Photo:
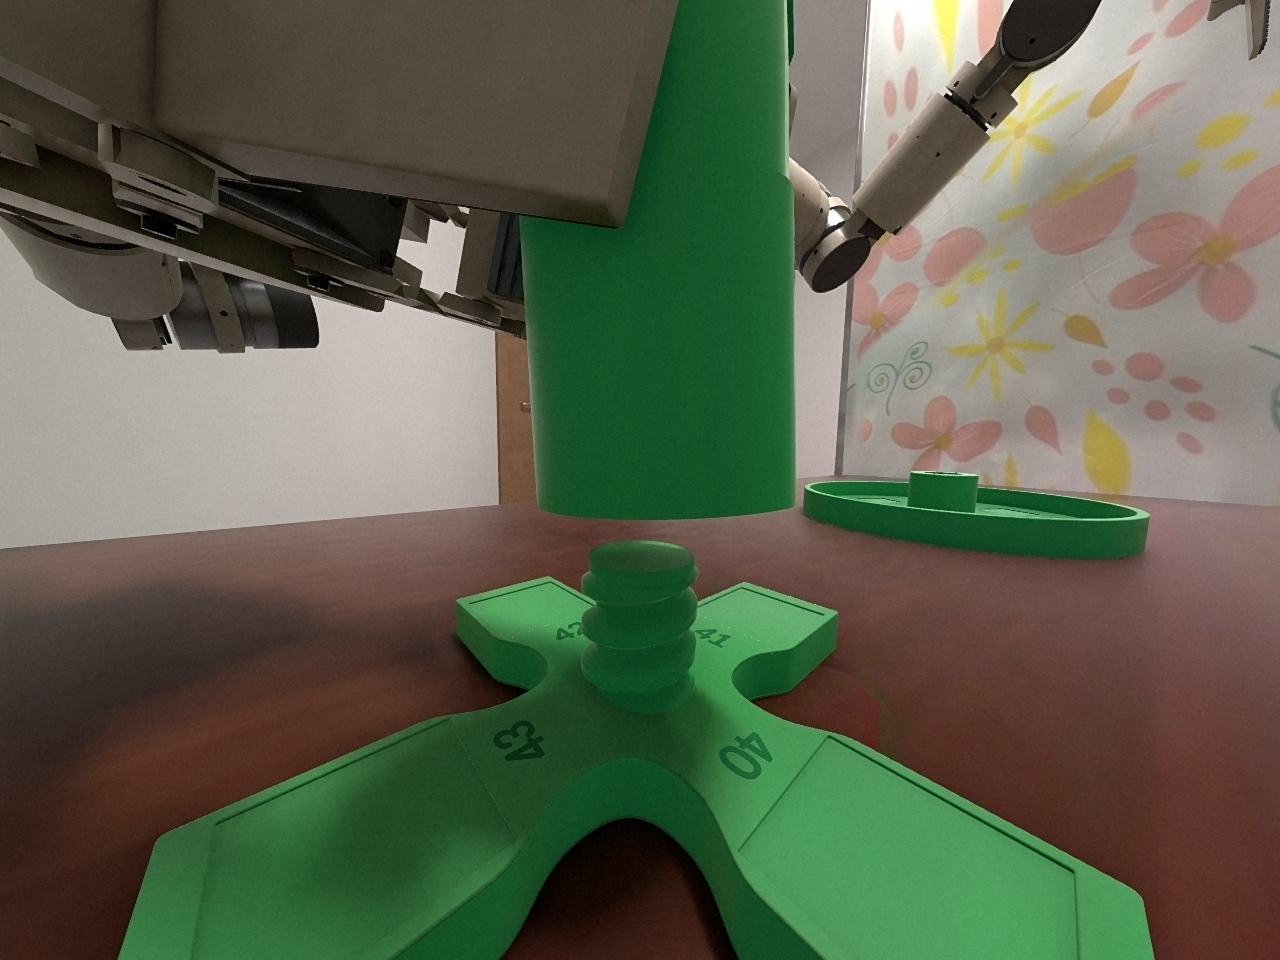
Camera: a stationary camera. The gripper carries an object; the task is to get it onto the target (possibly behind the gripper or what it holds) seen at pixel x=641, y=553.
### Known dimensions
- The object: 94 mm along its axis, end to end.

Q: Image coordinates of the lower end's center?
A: (670, 495)
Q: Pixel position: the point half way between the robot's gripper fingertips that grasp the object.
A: (691, 236)
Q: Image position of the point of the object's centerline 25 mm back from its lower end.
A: (665, 337)
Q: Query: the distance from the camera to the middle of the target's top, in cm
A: 7.9 cm
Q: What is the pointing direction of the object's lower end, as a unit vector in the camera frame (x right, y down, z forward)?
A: [0.04, 1.00, 0.08]
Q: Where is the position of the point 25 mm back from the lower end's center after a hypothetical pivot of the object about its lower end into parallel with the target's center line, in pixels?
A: (674, 336)
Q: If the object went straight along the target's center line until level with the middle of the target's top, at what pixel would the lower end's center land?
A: (668, 579)
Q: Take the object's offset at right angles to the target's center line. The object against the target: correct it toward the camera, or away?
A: away
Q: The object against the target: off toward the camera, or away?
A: toward the camera
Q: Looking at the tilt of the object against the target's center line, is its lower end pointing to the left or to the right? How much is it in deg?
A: 3 degrees right
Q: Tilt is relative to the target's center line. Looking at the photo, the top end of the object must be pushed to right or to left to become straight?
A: right
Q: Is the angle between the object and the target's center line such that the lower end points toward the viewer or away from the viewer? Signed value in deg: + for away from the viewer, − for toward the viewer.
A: -1
